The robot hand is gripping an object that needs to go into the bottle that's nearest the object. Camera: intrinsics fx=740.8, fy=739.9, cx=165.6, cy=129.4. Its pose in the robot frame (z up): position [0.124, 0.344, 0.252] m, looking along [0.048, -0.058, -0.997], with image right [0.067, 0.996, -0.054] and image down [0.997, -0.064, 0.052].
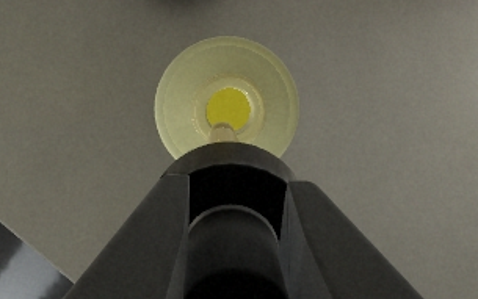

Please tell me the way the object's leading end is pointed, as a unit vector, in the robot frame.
[-0.15, 0.02, -0.99]
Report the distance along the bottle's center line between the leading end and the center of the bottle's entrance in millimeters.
Can't tell exactly when looking along the axis: roughly 0 to 16 mm. A side view would help.
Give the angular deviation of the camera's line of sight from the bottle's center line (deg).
2
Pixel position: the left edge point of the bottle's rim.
(206, 111)
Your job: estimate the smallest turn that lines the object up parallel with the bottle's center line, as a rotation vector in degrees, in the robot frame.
[-1, -9, 0]
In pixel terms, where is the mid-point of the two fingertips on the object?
(235, 220)
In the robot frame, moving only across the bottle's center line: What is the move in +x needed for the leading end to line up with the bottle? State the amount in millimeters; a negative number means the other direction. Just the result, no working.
-4
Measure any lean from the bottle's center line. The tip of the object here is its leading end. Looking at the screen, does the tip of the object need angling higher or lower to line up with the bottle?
Lower
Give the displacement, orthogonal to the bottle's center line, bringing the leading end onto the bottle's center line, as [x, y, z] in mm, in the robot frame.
[-4.3, 2.4, 0.0]
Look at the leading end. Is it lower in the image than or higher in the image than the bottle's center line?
Lower
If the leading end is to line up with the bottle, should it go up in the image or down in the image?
Up
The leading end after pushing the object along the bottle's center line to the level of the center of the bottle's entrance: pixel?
(221, 130)
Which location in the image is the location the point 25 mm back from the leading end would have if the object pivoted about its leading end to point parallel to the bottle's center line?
(224, 139)
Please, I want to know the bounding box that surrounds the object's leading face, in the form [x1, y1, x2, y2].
[209, 120, 234, 144]
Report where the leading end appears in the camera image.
(221, 132)
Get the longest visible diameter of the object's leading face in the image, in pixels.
25
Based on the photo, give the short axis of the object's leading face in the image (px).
24
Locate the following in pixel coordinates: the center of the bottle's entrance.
(230, 111)
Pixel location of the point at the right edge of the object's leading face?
(234, 132)
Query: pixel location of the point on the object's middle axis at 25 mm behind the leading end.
(223, 158)
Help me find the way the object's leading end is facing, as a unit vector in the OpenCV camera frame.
[0.06, -0.20, 0.98]
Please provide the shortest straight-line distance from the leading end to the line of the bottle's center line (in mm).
5
